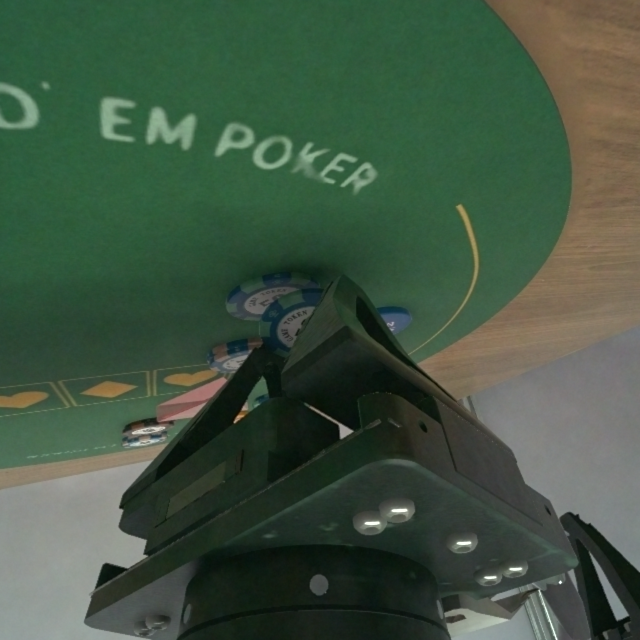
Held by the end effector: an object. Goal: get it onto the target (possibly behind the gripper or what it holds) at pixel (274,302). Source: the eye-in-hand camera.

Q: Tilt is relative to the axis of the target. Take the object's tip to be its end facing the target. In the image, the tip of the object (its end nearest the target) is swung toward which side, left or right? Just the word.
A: right
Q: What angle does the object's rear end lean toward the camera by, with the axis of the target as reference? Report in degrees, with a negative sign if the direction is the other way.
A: +22.0
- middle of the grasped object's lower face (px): (308, 323)
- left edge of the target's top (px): (227, 312)
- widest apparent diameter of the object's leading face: 98 px
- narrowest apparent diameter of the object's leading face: 66 px
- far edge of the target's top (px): (279, 319)
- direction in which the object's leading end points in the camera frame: [-0.15, -0.72, 0.68]
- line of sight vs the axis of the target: 66.0°
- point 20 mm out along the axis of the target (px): (284, 346)
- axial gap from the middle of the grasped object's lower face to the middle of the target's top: 12.8 mm
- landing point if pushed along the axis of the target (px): (301, 295)
